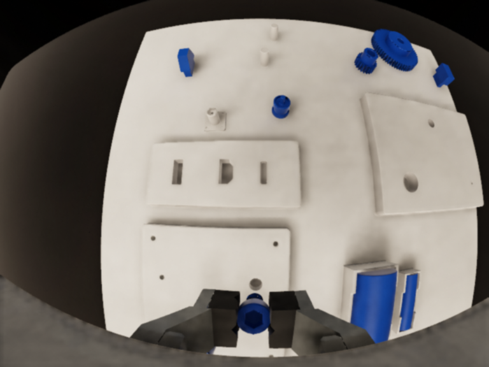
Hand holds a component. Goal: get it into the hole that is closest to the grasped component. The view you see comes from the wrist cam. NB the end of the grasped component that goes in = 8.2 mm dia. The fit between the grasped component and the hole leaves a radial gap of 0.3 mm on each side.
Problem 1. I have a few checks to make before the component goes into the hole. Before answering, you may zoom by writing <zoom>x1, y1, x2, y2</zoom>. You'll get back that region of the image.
<zoom>210, 240, 310, 340</zoom>
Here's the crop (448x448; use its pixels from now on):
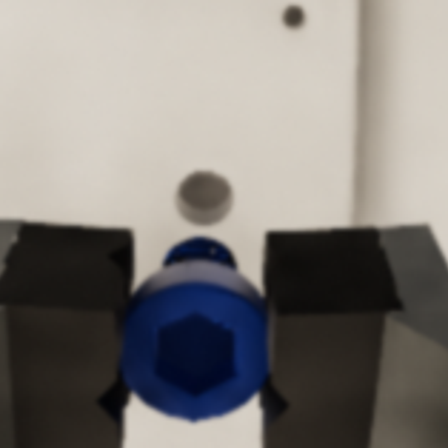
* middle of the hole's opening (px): (204, 198)
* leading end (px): (199, 271)
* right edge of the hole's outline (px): (233, 198)
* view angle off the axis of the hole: 14.7°

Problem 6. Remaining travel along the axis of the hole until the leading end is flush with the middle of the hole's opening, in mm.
Can't tell exactly from nearly end-on: probably 37 to 53 mm. A look from the side would help.

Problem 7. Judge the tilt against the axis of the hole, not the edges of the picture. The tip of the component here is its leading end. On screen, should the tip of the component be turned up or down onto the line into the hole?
up

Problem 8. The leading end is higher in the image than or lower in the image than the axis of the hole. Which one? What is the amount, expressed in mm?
higher, 4.0 mm
